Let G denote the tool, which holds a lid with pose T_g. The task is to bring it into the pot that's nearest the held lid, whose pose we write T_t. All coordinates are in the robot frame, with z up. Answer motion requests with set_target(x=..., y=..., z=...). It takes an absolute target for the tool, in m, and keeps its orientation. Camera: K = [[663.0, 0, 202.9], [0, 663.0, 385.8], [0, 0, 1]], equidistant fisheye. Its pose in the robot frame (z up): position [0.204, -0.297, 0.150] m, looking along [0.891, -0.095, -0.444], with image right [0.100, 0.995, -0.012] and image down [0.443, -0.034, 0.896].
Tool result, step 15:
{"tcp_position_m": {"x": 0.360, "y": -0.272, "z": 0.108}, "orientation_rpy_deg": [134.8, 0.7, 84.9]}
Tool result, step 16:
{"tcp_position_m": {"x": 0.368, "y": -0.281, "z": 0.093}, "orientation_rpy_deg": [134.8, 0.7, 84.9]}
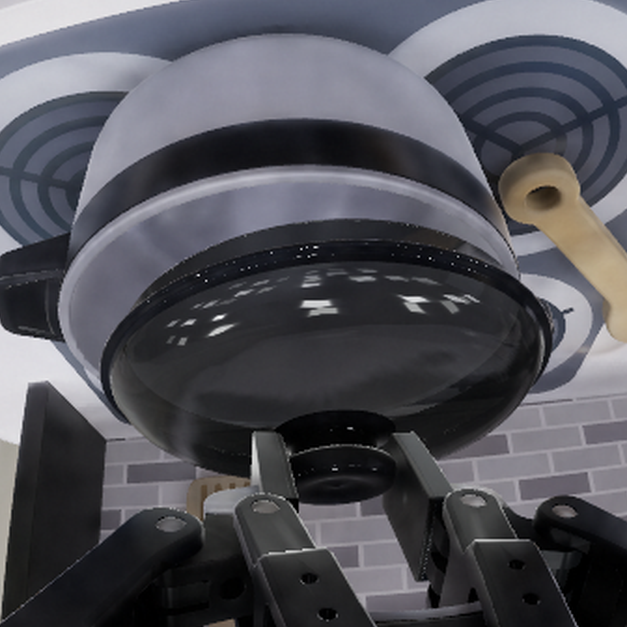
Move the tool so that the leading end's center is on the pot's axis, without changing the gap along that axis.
set_target(x=0.364, y=-0.290, z=0.093)
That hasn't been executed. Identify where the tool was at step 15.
{"x": 0.360, "y": -0.272, "z": 0.108}
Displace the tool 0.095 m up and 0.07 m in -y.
set_target(x=0.368, y=-0.351, z=0.188)
